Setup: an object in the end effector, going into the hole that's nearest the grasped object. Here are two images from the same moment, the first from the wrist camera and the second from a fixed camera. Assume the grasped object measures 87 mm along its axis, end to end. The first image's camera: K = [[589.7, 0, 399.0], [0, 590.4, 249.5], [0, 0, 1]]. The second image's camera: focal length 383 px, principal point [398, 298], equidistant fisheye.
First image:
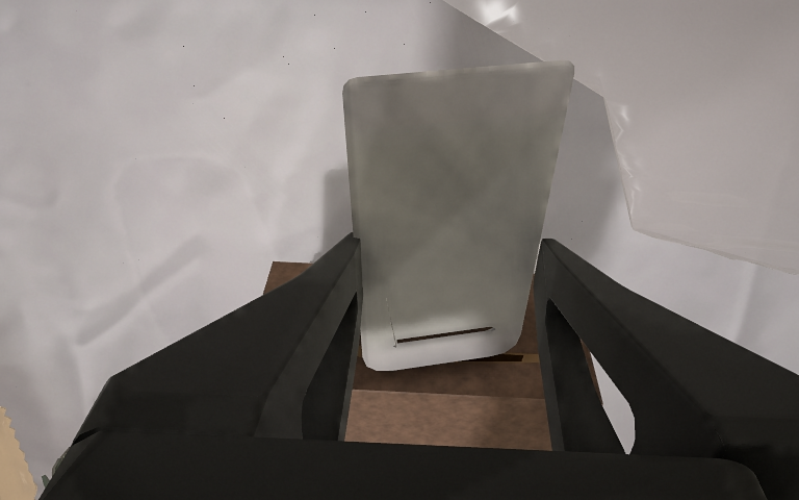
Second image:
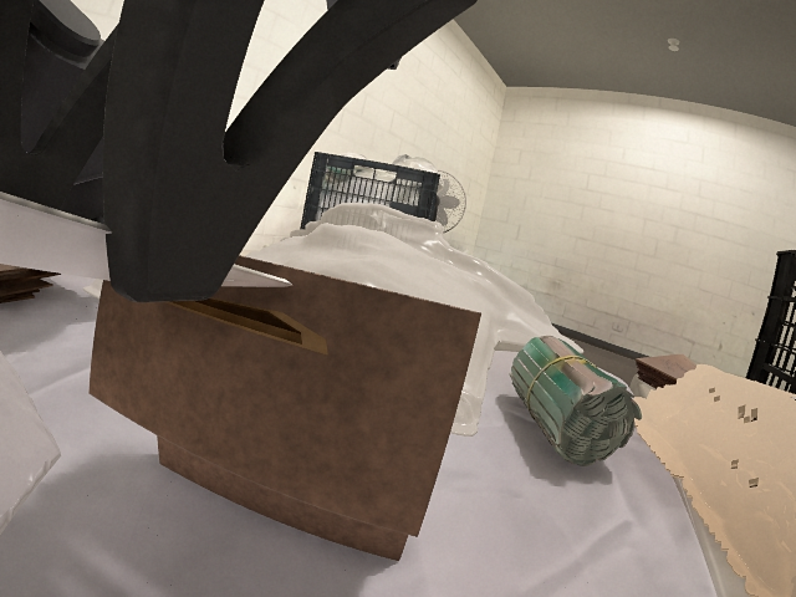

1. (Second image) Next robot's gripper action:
Move the object 4.8 mm toward the bottom of the picture and 1.3 mm further from the camera. Then slide it straight in.

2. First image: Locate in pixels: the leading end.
[441, 364]

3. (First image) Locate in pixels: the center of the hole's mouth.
[442, 357]

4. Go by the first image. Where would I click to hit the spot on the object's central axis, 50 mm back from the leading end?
[452, 226]

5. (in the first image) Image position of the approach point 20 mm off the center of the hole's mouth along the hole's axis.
[448, 310]

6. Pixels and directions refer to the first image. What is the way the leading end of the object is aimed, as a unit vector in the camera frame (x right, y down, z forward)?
[0.00, 0.74, 0.67]

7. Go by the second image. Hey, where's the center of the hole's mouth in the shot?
[214, 306]

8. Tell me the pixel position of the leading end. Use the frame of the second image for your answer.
[213, 284]

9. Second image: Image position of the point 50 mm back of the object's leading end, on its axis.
[7, 244]

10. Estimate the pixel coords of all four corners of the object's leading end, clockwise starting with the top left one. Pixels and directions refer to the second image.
[155, 282], [285, 283], [285, 287], [155, 285]

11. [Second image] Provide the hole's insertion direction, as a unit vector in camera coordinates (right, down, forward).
[0.13, 0.06, 0.99]

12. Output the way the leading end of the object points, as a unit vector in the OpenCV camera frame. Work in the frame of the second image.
[0.10, 0.07, 0.99]

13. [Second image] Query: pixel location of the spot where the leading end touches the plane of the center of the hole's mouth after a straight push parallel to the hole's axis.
[220, 285]

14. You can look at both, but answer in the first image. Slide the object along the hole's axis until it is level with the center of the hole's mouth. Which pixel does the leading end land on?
[440, 371]

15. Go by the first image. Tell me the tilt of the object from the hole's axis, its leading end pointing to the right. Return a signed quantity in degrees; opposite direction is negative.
+1
